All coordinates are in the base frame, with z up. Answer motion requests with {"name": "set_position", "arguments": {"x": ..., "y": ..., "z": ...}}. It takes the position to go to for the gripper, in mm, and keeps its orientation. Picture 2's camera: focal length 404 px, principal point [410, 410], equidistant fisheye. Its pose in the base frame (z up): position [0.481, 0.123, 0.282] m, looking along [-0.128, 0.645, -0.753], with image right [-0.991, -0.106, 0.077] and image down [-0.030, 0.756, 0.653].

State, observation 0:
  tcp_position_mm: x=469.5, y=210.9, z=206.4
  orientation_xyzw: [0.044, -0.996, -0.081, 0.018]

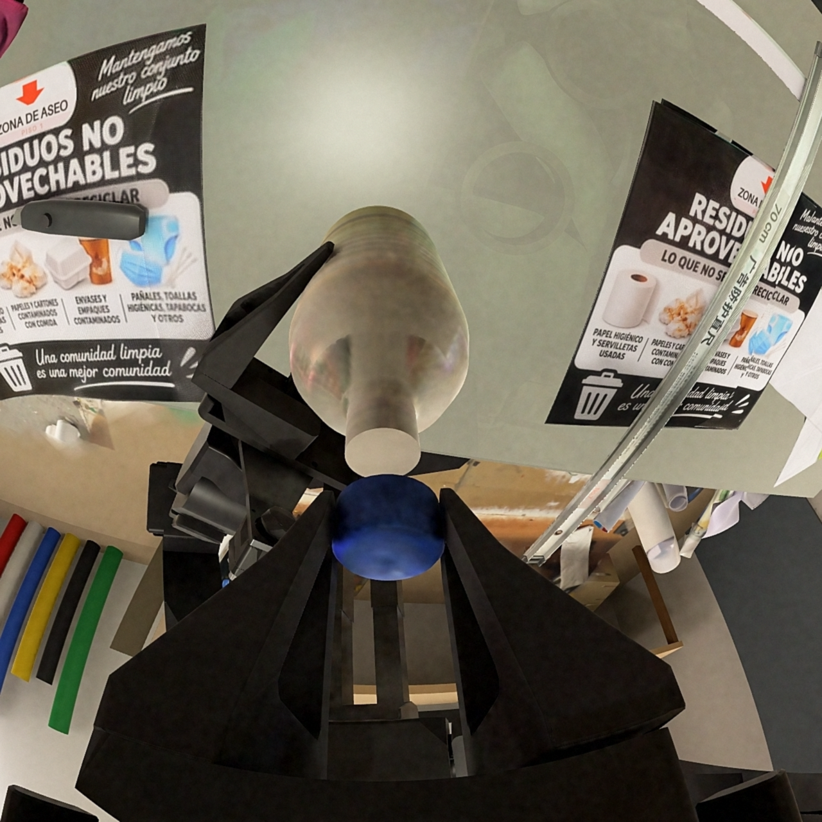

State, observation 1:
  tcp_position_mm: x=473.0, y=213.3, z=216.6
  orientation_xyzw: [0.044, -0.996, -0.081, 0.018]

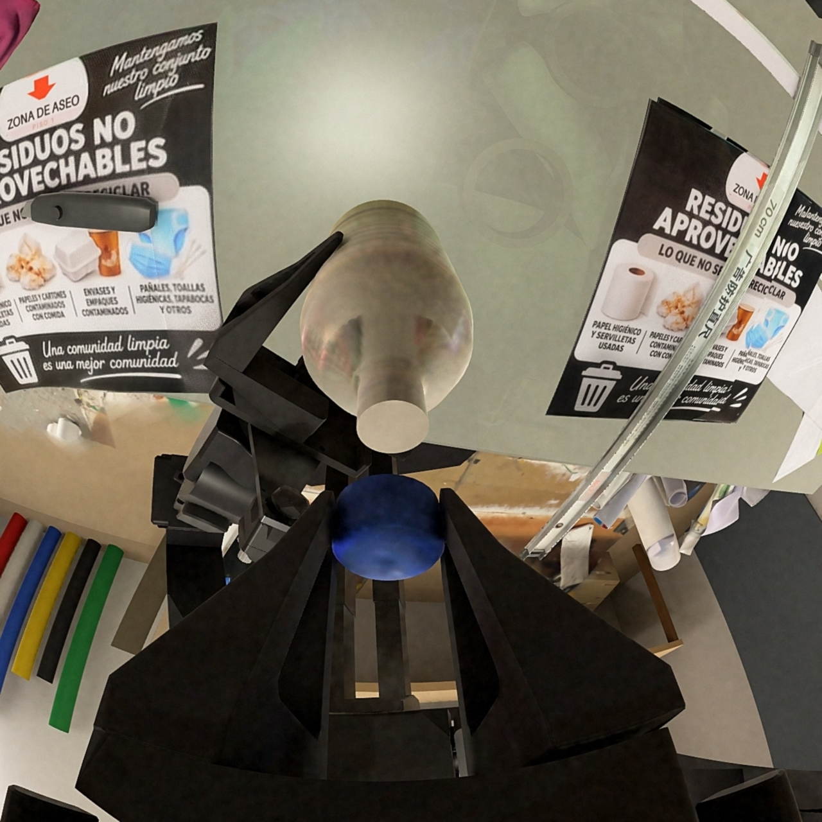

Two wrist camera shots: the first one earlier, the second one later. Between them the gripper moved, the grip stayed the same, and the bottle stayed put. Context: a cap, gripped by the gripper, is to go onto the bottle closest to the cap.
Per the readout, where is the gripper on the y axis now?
213.3 mm
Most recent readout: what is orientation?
[0.044, -0.996, -0.081, 0.018]
